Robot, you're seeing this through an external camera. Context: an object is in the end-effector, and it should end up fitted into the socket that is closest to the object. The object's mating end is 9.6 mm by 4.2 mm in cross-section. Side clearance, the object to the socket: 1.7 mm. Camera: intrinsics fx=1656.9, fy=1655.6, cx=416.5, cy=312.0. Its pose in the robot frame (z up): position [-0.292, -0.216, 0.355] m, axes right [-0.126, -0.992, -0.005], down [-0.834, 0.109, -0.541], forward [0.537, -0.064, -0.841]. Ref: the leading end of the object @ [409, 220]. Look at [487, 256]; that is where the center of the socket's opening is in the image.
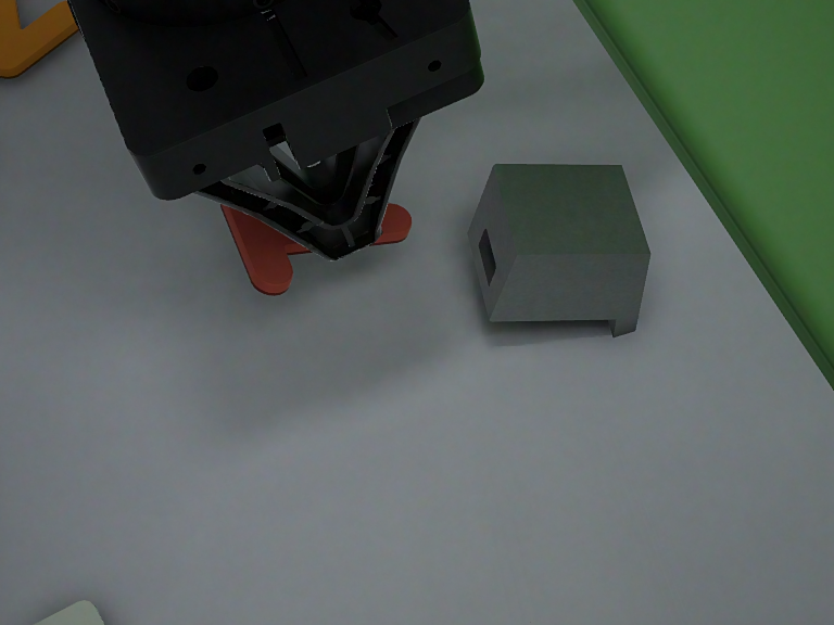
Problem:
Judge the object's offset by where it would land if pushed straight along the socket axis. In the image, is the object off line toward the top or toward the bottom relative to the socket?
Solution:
Toward the top
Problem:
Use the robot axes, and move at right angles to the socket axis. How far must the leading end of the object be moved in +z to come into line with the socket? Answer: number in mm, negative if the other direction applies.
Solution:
-3
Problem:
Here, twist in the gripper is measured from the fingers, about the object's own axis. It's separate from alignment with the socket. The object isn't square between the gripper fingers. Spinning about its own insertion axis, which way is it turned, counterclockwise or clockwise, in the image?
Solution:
clockwise
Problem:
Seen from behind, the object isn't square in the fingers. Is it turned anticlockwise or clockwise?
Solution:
clockwise
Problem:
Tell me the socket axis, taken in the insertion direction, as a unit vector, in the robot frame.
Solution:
[0.04, -0.97, -0.23]
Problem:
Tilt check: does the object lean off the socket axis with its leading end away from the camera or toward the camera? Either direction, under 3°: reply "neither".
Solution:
away
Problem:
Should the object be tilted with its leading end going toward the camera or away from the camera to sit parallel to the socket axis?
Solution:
toward
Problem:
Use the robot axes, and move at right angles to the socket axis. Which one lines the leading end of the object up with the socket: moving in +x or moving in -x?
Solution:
-x
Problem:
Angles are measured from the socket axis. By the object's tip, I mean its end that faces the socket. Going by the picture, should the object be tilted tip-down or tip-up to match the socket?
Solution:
tip-down
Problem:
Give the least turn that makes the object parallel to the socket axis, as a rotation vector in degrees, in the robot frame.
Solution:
[-4, 2, -10]
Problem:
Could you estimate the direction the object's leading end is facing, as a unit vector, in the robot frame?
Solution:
[0.22, -0.93, -0.29]
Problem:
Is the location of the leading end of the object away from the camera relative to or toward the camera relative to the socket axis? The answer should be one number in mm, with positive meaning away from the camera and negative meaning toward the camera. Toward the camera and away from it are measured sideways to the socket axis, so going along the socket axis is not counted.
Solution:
2
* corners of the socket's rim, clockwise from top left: [485, 225], [496, 267], [488, 286], [478, 245]
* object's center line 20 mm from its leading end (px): [332, 229]
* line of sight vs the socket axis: 71°
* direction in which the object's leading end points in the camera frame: [0.90, -0.13, 0.42]
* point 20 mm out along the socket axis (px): [408, 256]
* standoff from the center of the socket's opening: 19 mm
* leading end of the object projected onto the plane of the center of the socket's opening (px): [484, 220]
